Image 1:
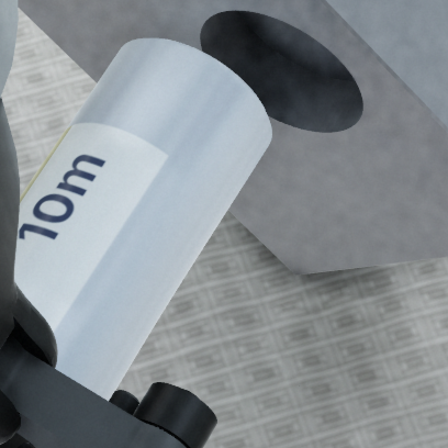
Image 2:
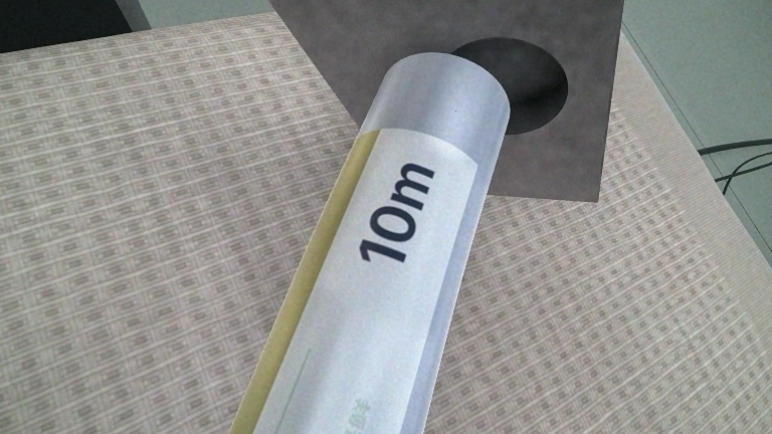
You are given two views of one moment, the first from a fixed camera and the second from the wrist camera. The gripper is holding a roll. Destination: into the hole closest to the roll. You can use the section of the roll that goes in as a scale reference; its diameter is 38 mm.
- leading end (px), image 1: (197, 93)
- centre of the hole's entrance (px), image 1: (280, 72)
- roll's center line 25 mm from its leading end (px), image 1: (140, 182)
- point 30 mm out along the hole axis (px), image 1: (216, 180)
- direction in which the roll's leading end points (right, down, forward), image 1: [0.47, -0.74, 0.49]
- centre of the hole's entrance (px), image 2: (497, 93)
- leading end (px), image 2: (444, 104)
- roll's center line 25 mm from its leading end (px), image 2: (418, 175)
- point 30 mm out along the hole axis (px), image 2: (475, 176)
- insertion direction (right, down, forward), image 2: [0.32, -0.88, 0.35]
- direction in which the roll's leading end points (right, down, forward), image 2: [0.33, -0.87, 0.36]
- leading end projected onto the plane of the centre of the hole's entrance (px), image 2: (453, 75)
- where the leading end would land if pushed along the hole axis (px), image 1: (221, 53)
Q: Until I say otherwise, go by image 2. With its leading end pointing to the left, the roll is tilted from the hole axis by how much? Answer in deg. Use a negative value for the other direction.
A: -1
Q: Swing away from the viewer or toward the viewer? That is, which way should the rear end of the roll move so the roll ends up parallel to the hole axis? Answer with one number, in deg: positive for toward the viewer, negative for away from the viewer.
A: 0
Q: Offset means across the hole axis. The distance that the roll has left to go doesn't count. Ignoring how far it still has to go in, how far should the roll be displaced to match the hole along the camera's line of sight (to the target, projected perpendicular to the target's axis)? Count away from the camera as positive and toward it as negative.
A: +3 mm
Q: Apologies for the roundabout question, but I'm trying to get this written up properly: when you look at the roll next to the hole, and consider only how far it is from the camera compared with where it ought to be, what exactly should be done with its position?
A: Move it farther from the camera
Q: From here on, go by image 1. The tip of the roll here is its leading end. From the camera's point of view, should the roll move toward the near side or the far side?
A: Toward the near side.
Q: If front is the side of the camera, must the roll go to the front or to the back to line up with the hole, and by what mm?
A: To the front, 6 mm.
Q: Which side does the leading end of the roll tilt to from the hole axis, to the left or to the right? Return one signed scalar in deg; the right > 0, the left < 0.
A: 1
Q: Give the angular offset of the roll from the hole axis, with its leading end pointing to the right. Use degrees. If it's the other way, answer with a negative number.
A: 1
